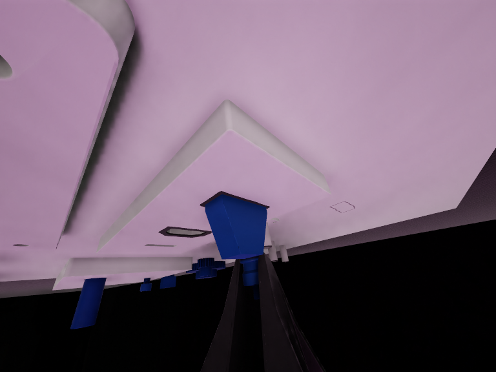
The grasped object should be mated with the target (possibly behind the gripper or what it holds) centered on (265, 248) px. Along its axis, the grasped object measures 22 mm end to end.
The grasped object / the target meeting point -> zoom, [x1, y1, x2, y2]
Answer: [200, 230, 300, 330]
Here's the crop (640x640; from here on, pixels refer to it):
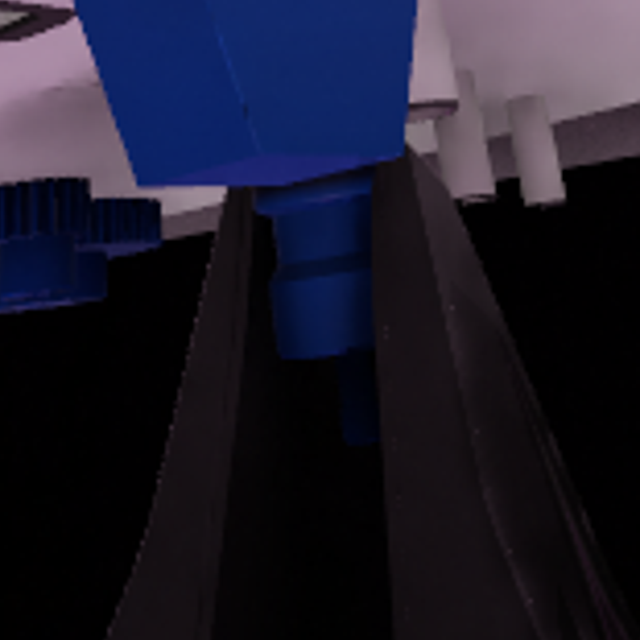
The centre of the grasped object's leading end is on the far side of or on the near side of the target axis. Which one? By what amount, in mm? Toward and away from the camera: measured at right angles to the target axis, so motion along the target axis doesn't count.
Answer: Hard to tell from this view: probably between 3.0 mm to the near side and 8.0 mm to the far side. I'd look again from closer, or from another side.
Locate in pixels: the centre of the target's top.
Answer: (416, 116)
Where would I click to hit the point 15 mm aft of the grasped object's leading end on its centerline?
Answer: (351, 350)
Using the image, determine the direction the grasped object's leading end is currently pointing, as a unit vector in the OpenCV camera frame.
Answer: [-0.15, -0.89, 0.43]
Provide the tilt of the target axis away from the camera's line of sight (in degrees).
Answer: 82°
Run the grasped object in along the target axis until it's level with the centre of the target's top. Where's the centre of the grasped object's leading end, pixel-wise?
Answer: (319, 128)
